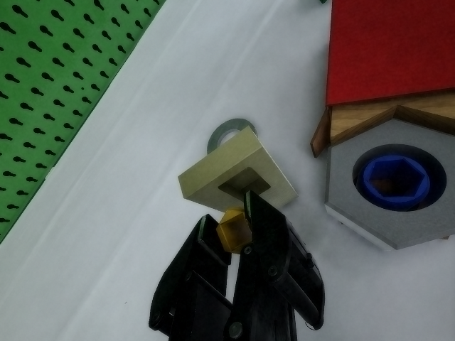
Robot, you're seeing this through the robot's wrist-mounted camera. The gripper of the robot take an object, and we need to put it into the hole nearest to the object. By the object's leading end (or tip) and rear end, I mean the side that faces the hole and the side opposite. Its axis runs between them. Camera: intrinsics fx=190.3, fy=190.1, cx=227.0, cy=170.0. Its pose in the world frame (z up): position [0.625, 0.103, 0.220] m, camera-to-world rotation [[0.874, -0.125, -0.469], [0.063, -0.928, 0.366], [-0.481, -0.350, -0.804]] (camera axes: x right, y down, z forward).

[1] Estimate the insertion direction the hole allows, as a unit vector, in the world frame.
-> [-0.47, 0.88, 0.00]

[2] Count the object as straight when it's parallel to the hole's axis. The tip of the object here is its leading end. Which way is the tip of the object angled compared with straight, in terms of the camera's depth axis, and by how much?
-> Toward the camera, 15°

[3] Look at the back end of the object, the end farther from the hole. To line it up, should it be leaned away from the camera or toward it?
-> Toward it

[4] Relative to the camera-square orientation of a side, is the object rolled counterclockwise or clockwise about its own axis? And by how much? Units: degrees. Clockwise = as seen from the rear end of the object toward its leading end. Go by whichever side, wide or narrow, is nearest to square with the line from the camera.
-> Counterclockwise, 19°

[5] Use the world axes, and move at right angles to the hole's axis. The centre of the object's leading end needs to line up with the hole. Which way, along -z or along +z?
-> -z

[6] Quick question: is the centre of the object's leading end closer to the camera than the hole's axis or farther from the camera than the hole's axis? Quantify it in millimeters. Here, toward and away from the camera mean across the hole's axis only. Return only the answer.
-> Closer, 4 mm

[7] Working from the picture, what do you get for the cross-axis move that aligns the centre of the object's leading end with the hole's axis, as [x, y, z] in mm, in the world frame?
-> [8.4, 4.5, -6.9]

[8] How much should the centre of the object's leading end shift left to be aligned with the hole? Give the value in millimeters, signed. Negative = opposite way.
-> -11

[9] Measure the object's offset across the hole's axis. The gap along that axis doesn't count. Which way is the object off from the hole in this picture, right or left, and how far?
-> Left, 11 mm
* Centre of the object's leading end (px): (240,206)
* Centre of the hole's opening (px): (247,187)
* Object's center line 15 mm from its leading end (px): (249,226)
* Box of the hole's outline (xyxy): [216, 165, 271, 203]
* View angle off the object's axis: 83°
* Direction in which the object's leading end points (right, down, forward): [-0.41, -0.86, 0.31]
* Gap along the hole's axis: 14 mm
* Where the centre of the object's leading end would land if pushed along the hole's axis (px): (233,191)
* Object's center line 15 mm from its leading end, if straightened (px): (248,226)
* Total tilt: 15°
